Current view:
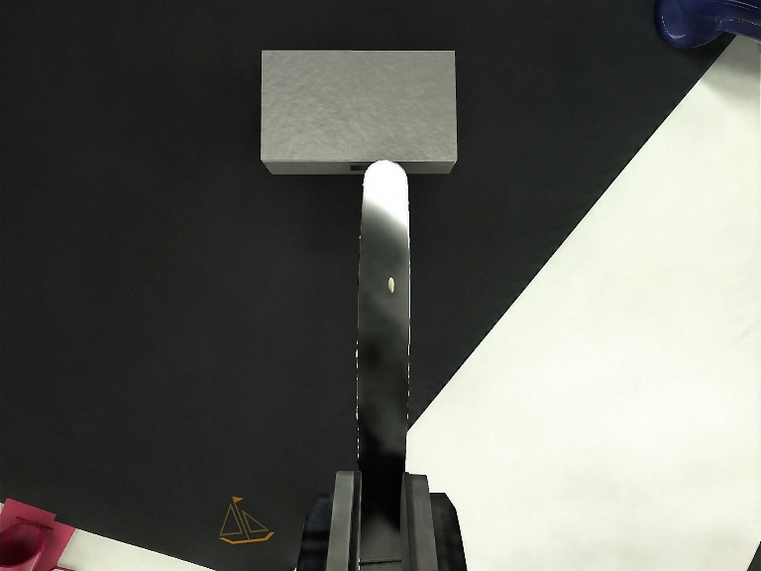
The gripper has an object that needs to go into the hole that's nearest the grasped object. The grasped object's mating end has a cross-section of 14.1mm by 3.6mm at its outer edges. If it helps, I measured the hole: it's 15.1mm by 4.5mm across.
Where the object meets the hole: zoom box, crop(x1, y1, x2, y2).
crop(220, 90, 480, 350)
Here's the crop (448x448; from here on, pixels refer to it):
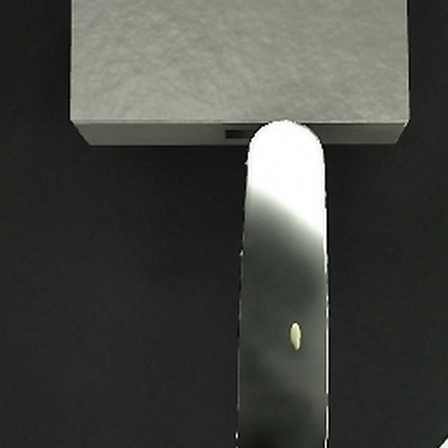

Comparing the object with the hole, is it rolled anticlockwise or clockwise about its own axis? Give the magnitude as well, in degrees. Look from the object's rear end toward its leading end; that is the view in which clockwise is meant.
6° clockwise

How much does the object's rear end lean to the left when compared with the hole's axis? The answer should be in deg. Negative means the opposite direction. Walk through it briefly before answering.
Leading end at (285, 123)
30 mm back along its center line: (283, 309)
If it were straight, that would be at (287, 308)
The difference has a component of 3.3 px to the left
At about 6.2 px/mm, that's 3.3 / 6.2 = 0.5 mm
Its rear end leans asin(0.5 / 30) = 1° that way, so its leading end points to the right
Final answer: 1

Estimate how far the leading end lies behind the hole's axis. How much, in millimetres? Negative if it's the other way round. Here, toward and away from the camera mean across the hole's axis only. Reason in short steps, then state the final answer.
Leading end at (285, 123), hole at (268, 134)
Gap along the axis ≈ 1.2 mm
Pushed straight in, it lands at (285, 116)
Its miss has a component of 17.3 px toward the viewer
Scale that way ≈ 2.19 px/mm
Offset = 17.3 / 2.19 = 7.9 mm
Final answer: -7.9

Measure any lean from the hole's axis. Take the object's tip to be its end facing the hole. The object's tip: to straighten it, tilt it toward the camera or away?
Away, by 6°.

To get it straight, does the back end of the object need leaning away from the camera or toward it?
Toward the camera

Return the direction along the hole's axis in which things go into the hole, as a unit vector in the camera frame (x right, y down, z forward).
[-0.01, -1.00, 0.06]

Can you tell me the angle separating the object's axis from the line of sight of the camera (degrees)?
75

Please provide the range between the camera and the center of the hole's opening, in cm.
12.5 cm

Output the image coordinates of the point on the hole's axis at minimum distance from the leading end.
(268, 140)
